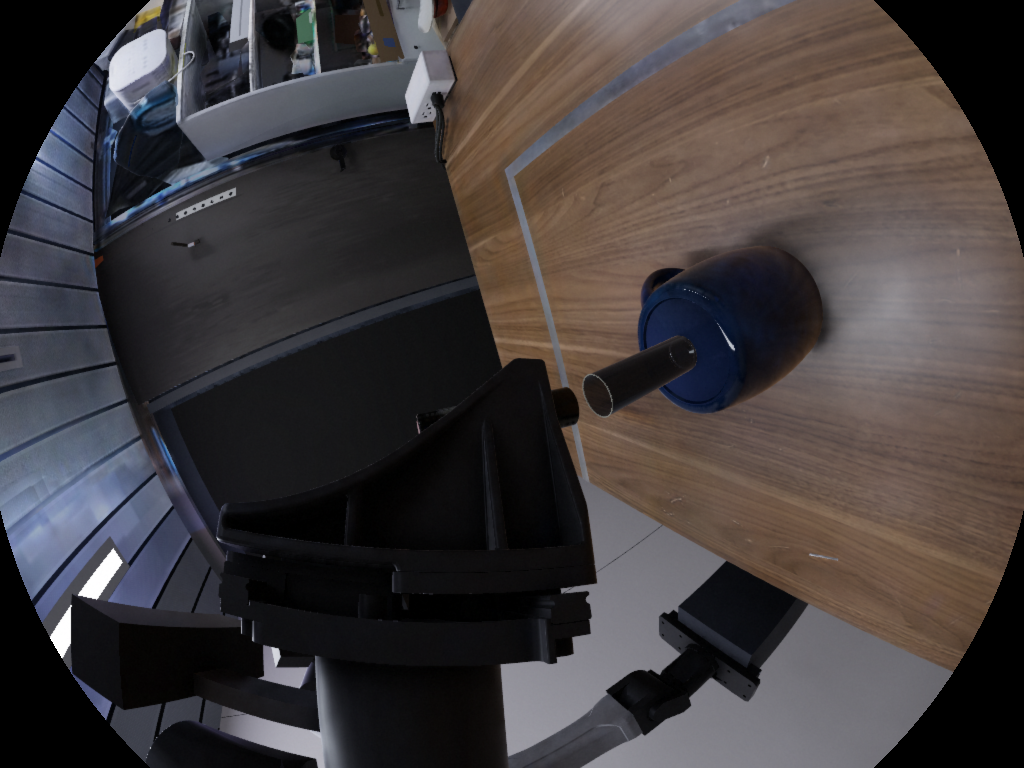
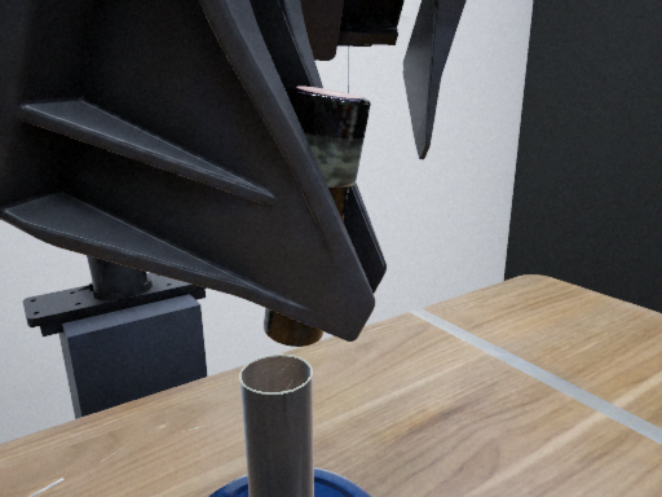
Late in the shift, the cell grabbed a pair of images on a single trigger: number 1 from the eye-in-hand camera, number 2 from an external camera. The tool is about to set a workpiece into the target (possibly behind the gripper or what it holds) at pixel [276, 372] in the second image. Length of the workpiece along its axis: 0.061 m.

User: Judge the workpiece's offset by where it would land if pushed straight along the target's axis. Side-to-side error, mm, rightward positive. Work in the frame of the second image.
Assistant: 4.9 mm

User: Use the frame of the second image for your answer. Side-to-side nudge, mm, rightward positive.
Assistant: -4.9 mm

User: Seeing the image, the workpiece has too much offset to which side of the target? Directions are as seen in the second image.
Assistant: The right

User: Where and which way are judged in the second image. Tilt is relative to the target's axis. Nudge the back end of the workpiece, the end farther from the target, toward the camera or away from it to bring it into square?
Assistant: Away from it

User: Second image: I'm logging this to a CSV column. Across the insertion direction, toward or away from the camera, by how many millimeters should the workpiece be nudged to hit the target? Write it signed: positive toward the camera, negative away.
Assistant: 4.4

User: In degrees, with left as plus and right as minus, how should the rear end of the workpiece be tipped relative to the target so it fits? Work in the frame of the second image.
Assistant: +9°

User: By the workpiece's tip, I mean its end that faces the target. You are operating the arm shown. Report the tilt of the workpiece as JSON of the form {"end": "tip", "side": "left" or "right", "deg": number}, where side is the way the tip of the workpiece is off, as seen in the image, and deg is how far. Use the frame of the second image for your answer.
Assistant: {"end": "tip", "side": "left", "deg": 9}

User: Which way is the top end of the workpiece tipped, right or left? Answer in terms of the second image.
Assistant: It's tipped right.
